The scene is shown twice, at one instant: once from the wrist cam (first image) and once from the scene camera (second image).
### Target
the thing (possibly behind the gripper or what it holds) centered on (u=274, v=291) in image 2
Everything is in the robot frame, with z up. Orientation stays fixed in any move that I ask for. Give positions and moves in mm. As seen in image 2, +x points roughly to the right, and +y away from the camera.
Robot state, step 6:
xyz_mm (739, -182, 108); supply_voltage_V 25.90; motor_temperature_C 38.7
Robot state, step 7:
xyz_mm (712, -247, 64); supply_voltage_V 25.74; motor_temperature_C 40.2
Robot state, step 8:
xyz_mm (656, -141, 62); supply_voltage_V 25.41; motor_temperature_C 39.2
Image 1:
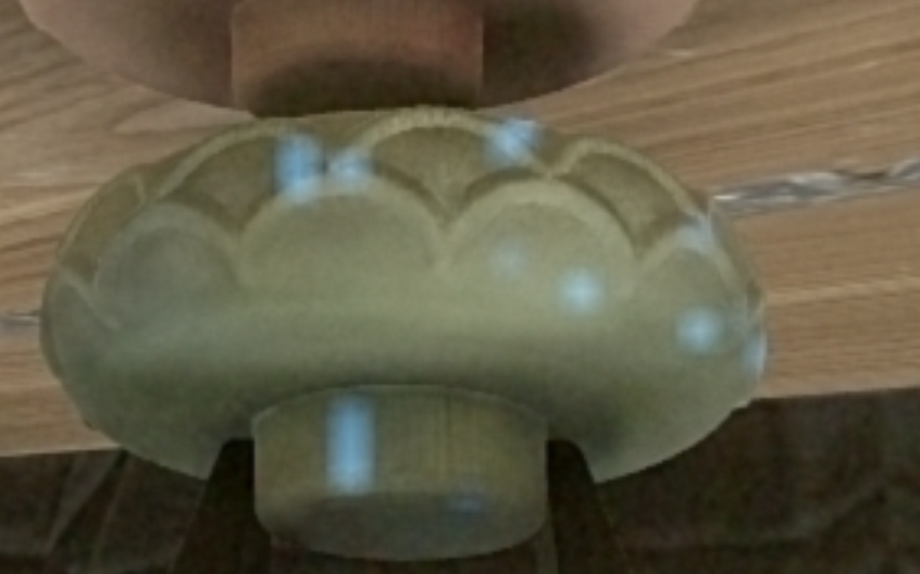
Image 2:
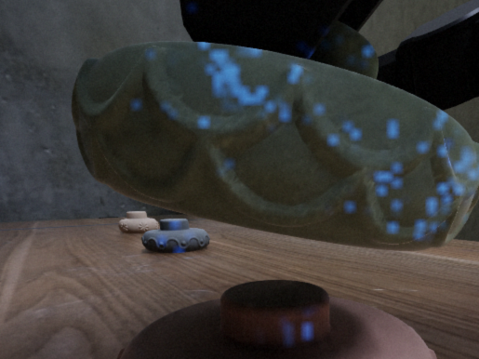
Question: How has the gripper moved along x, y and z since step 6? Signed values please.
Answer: (-83, 41, -46)
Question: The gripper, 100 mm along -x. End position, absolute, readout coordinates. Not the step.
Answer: (556, -141, 62)
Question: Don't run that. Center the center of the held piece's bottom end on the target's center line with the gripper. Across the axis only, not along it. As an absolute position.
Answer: (655, -137, 62)
